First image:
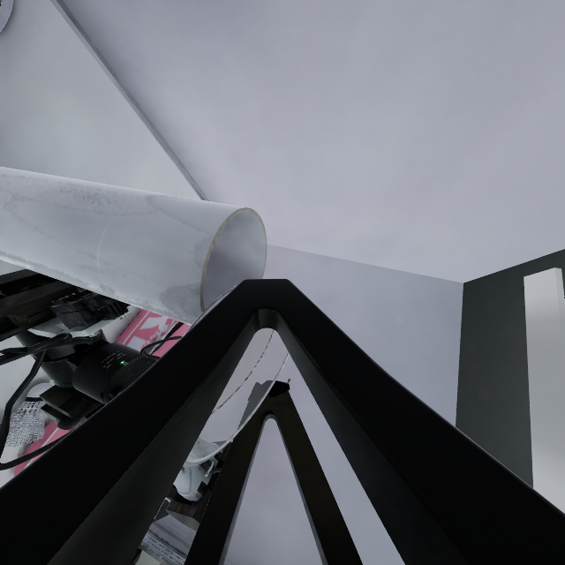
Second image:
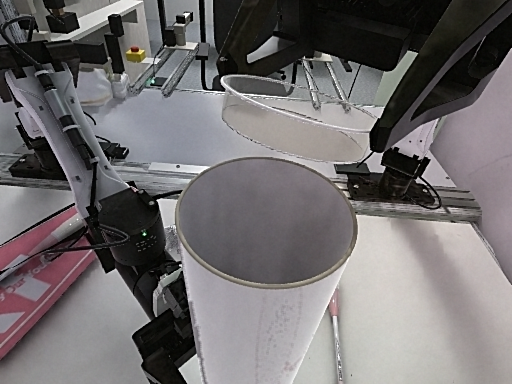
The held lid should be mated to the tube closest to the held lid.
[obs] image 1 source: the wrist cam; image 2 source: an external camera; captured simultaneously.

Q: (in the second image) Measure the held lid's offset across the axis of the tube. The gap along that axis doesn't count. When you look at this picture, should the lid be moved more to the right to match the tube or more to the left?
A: left
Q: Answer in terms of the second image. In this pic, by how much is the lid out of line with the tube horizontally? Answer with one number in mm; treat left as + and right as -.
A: -5.2 mm
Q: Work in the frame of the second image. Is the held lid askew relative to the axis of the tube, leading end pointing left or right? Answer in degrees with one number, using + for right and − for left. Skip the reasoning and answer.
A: -8
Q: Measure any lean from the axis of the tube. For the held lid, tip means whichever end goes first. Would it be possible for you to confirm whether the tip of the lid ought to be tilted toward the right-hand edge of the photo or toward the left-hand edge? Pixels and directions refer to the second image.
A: It ought to be tilted toward the right-hand edge.
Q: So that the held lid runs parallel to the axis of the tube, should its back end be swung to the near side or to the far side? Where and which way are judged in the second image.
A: Near side
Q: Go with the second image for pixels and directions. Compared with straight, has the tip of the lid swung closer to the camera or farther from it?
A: closer
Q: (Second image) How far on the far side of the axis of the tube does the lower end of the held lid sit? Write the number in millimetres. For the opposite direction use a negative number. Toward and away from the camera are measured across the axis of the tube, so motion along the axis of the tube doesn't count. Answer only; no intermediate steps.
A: 34.8
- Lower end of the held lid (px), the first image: x=236, y=347
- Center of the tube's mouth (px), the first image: x=243, y=273
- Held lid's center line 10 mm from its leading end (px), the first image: x=255, y=360
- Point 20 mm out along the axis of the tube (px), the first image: x=279, y=282
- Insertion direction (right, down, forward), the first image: [-0.95, -0.24, 0.22]
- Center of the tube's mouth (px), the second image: x=267, y=207
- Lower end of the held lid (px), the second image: x=292, y=130
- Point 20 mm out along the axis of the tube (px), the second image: x=273, y=162
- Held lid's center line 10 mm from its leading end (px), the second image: x=300, y=106
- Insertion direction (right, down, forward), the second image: [-0.07, 0.75, 0.66]
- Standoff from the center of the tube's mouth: 13.3 mm
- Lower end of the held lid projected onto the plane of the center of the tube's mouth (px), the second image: x=288, y=156
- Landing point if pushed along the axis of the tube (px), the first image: x=209, y=338
